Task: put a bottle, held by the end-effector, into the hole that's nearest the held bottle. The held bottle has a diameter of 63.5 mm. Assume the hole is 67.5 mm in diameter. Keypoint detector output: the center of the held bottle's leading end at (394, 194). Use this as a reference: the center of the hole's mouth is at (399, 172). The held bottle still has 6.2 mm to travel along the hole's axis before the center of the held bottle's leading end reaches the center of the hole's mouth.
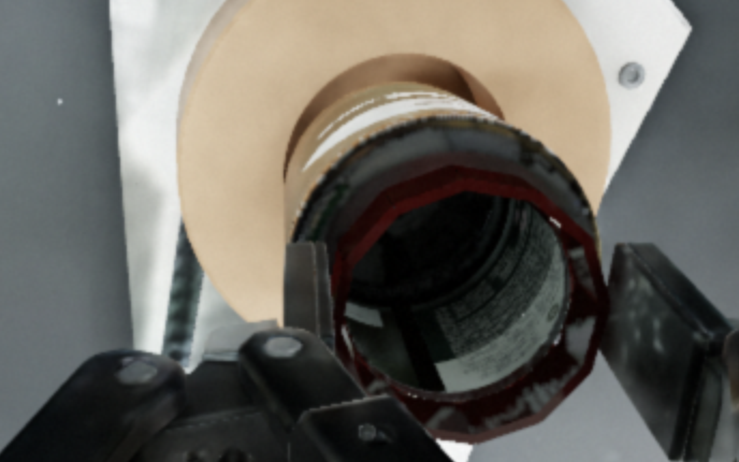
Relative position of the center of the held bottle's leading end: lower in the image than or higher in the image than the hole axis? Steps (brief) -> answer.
Leading end at (394, 194), hole at (399, 172)
Gap along the axis ≈ 6.2 mm
Pushed straight in, it lands at (389, 188)
Its miss has a component of 15.4 px down in the image
Scale that way ≈ 3.33 px/mm
Offset = 15.4 / 3.33 = 4.6 mm
=> Lower

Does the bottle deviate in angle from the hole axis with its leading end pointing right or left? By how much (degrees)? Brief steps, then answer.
Leading end at (394, 194)
50 mm back along its center line: (418, 234)
If it were straight, that would be at (439, 256)
The difference has a component of 20.9 px left
At about 4.12 px/mm, that's 20.9 / 4.12 = 5.1 mm
Its rear end leans asin(5.1 / 50) = 6° that way, so its leading end points right
=> Right, 6°

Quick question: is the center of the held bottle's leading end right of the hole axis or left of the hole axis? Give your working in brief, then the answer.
Leading end at (394, 194), hole at (399, 172)
Gap along the axis ≈ 6.2 mm
Pushed straight in, it lands at (389, 188)
Its miss has a component of 8.5 px left
Scale that way ≈ 3.37 px/mm
Offset = 8.5 / 3.37 = 2.5 mm
=> Left

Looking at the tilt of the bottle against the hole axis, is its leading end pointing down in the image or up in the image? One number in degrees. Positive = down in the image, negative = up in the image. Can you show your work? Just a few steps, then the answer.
Leading end at (394, 194)
50 mm back along its center line: (418, 234)
If it were straight, that would be at (439, 256)
The difference has a component of 22.3 px up in the image
At about 3.97 px/mm, that's 22.3 / 3.97 = 5.6 mm
Its rear end leans asin(5.6 / 50) = 6° that way, so its leading end points down in the image
=> 6
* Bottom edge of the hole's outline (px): (393, 280)
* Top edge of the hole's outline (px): (404, 53)
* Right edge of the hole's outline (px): (511, 168)
